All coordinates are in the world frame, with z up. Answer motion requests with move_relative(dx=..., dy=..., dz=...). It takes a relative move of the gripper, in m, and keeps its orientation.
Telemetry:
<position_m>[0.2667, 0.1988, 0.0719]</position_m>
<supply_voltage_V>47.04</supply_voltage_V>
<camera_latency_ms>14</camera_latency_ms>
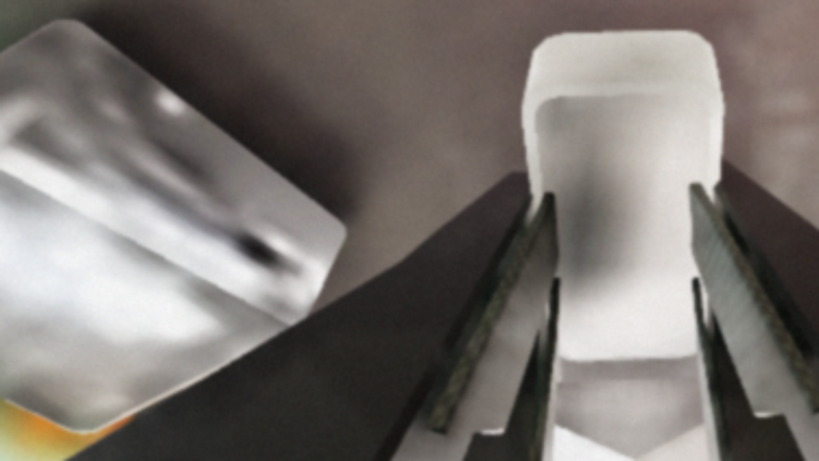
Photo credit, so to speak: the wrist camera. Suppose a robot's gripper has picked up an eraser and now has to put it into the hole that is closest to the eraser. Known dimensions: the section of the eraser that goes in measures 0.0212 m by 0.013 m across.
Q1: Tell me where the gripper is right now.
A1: [0.2667, 0.1988, 0.0719]
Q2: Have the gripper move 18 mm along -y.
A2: move_relative(dx=0.0000, dy=-0.0180, dz=0.0000)
